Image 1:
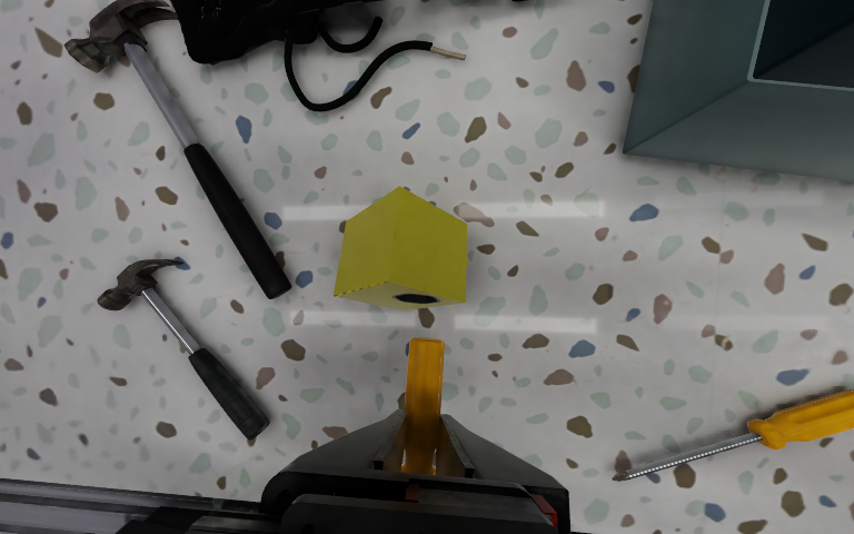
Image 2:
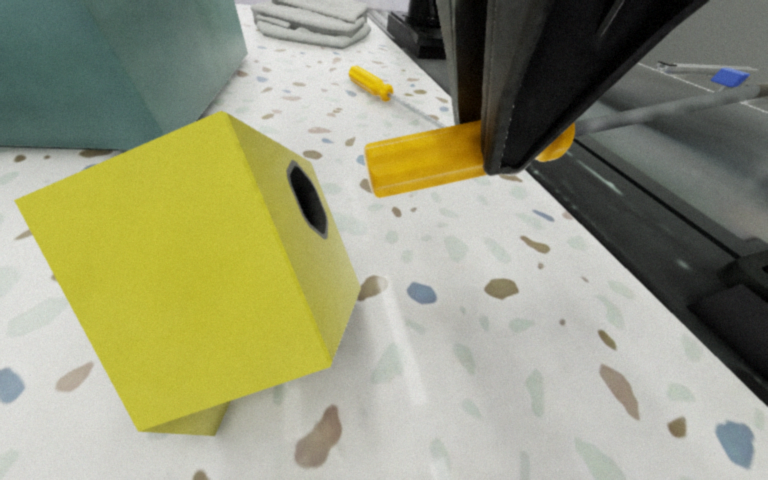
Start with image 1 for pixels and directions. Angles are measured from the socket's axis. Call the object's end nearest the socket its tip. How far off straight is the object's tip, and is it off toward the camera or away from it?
11°, toward the camera
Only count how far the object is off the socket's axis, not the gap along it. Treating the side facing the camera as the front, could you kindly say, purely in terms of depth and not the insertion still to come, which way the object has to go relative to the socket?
Toward the front
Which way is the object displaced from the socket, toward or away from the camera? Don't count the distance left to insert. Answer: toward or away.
away
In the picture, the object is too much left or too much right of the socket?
Too much right
